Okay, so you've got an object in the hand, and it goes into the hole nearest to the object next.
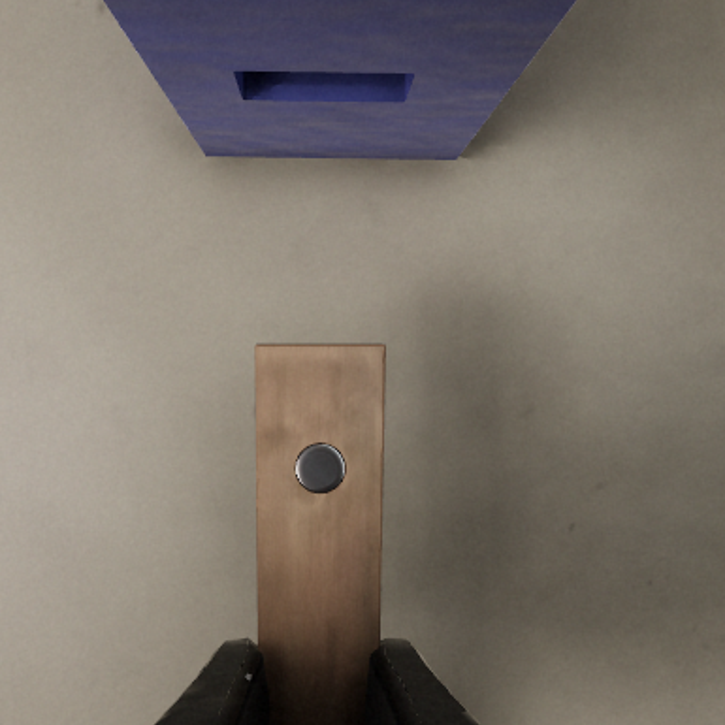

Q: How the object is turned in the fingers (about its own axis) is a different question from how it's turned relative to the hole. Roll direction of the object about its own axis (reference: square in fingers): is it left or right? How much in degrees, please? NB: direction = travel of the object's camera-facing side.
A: Right, 2 deg
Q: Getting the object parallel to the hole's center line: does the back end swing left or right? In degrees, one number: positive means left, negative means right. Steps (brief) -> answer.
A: Leading end at (319, 344)
50 mm back along its center line: (319, 682)
If it were straight, that would be at (314, 676)
The difference has a component of 5.1 px right
At about 6.55 px/mm, that's 5.1 / 6.55 = 0.8 mm
Its back end leans asin(0.8 / 50) = 1° that way, so its leading end points left
=> 1
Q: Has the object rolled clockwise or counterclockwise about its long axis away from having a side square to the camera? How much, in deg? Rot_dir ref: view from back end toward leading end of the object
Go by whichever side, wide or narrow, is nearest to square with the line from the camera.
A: Clockwise, 2 deg
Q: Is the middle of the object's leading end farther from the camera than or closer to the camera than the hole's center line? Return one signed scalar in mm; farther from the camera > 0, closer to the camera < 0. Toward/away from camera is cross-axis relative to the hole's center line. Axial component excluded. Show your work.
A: Leading end at (319, 344), hole at (323, 87)
Gap along the axis ≈ 34.3 mm
Pushed straight in, it lands at (323, 74)
Its miss has a component of 13.5 px closer to the camera
Scale that way ≈ 2.4 px/mm
Offset = 13.5 / 2.4 = 5.6 mm
=> -5.6
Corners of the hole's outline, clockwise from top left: (232, 70), (415, 73), (405, 102), (242, 100)
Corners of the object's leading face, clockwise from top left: (254, 343), (386, 343), (380, 345), (256, 345)
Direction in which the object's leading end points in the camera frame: [0.00, -0.98, -0.18]
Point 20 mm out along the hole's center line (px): (321, 241)
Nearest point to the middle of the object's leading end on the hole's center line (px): (320, 344)
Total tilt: 3 deg
